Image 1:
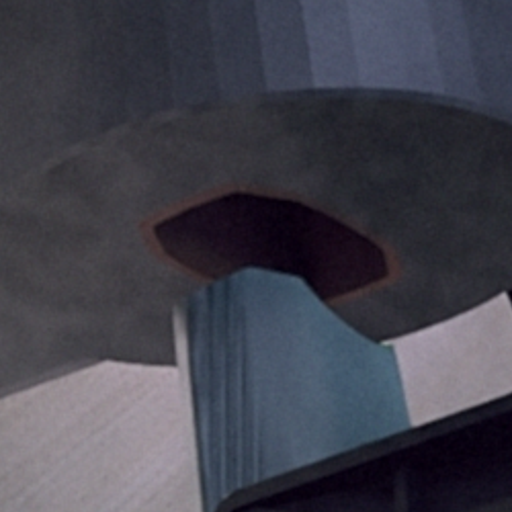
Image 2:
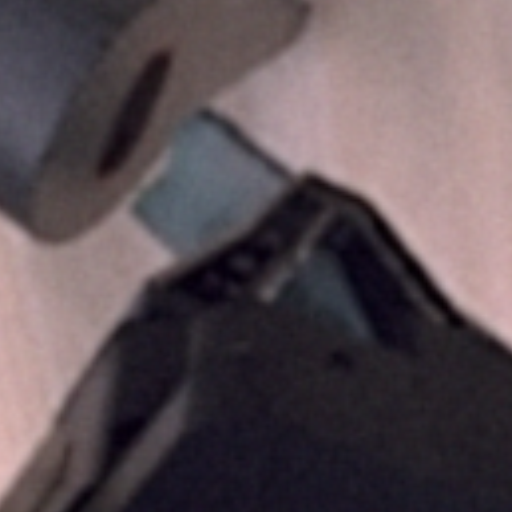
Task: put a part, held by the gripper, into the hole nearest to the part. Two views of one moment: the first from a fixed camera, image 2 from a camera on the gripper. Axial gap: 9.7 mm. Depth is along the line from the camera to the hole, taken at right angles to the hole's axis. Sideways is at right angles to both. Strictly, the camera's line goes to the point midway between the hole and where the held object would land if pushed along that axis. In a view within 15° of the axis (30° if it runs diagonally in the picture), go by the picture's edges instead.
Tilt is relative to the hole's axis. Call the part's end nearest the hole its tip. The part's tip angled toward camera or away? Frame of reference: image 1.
away

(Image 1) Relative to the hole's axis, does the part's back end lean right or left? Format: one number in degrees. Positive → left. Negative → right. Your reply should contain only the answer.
-1

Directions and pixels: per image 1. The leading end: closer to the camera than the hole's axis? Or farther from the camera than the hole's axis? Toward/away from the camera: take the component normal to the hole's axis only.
closer
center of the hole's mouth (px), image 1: (276, 252)
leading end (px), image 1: (290, 339)
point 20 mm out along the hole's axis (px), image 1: (305, 466)
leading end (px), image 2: (170, 159)
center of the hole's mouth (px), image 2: (134, 115)
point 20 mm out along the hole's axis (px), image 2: (230, 176)
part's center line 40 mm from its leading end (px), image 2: (349, 315)
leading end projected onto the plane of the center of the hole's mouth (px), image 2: (125, 129)
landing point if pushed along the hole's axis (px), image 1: (276, 237)
